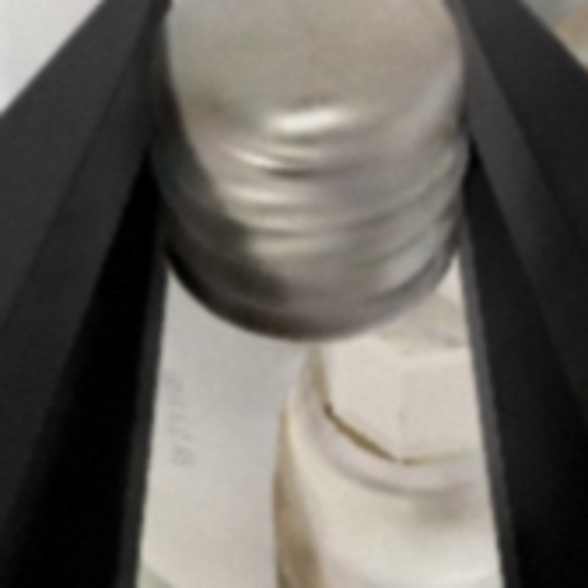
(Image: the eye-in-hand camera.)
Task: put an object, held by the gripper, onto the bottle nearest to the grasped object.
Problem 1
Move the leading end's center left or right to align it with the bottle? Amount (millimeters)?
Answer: 10.4 mm right

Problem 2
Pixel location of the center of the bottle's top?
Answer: x=421, y=273

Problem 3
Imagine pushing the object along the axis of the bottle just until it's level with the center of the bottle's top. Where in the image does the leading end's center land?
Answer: x=312, y=335

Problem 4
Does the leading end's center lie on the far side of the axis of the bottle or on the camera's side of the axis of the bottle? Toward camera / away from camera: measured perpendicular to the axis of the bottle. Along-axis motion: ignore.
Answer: camera's side

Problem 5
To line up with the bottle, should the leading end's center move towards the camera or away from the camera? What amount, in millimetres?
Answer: 7.0 mm away

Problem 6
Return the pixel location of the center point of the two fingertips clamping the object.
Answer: x=308, y=10

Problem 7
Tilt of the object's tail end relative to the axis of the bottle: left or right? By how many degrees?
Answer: 1° right

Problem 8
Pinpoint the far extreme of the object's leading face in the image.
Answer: x=316, y=93

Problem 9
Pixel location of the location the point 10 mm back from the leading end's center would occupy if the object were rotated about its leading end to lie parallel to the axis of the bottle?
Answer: x=307, y=127

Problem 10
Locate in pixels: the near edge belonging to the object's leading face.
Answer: x=300, y=345
